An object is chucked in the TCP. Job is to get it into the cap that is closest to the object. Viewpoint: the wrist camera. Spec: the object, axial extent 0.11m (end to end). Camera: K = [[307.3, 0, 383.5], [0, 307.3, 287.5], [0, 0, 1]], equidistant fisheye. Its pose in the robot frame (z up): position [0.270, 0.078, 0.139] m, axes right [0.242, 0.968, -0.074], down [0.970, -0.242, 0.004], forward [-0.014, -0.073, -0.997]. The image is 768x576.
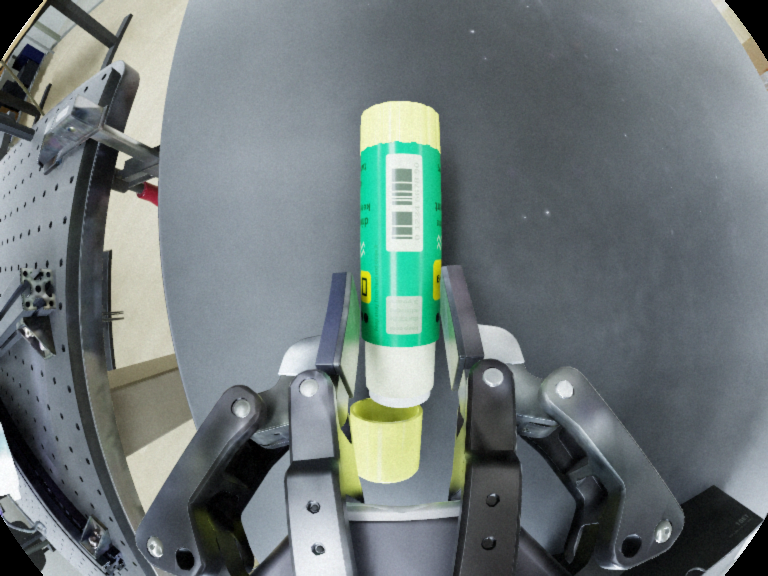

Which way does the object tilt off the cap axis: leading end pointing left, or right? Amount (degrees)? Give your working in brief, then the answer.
Leading end at (399, 393)
50 mm back along its center line: (400, 270)
If it were straight, that would be at (401, 270)
The difference has a component of 1.4 px left
At about 2.63 px/mm, that's 1.4 / 2.63 = 0.5 mm
Its tail end leans asin(0.5 / 50) = 1° that way, so its leading end points right
So: Right, 1°

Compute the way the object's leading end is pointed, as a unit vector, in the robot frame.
[0.96, -0.25, -0.12]

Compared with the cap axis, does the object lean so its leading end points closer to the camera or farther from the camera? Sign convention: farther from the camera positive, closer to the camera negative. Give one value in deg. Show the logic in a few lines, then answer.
If it were straight, the object would be seen about 71° from end-on
It's seen about 63° from end-on
Its tail end leans 71 - 63 = 8° closer to the camera, so its leading end points farther from the camera
So: 8

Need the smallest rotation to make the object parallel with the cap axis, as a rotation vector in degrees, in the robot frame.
[-2, -7, 0]
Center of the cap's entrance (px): (386, 408)
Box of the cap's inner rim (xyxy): [353, 397, 418, 421]
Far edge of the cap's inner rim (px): (387, 397)
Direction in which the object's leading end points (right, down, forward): [0.00, 0.99, 0.12]
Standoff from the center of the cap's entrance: 8.0 mm
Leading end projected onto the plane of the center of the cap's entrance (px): (399, 411)
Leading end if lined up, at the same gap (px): (386, 391)
